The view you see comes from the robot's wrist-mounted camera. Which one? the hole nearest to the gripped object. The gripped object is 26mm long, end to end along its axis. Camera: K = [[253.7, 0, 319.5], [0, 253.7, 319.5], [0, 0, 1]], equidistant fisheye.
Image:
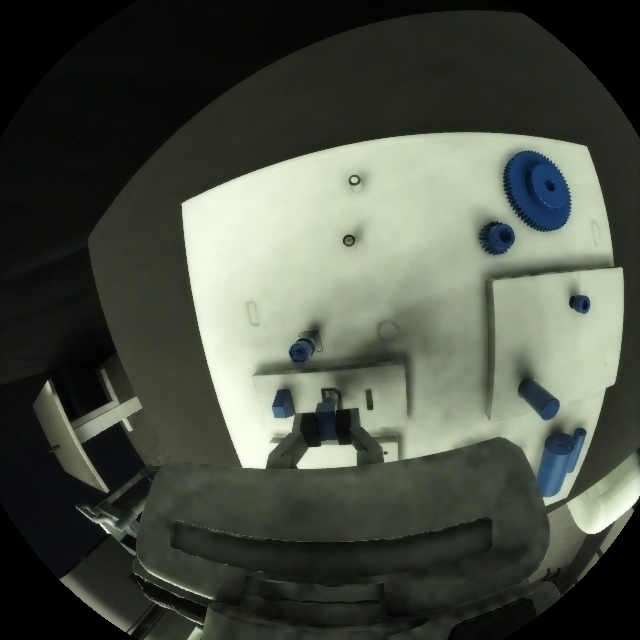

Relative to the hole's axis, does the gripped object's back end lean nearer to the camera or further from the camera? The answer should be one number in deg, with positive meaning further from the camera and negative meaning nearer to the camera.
-5.0
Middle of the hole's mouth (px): [332, 401]
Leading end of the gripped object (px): [330, 408]
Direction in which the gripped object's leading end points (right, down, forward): [0.12, -0.13, 0.99]
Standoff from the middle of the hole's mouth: 1.06 cm
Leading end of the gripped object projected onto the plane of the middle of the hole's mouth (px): [333, 401]
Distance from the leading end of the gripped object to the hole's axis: 0.06 cm
